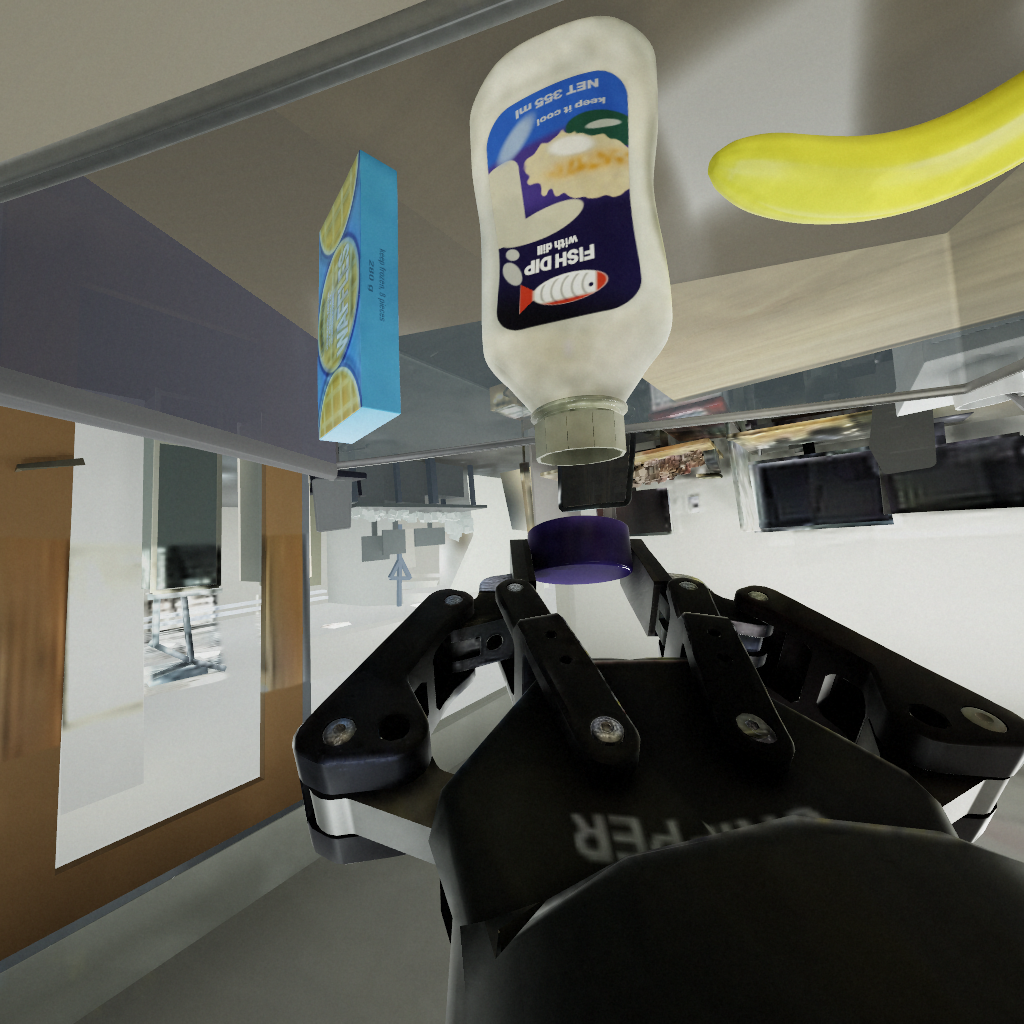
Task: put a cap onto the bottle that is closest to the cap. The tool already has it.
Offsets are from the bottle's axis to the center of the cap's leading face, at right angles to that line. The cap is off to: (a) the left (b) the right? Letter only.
a
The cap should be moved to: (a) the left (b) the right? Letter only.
b
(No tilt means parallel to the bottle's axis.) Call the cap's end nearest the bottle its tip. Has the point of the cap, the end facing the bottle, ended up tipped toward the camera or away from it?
Away from it
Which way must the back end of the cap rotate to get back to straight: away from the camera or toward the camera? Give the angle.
Away from the camera, 16°
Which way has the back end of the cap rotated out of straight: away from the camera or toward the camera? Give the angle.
Toward the camera, 16°
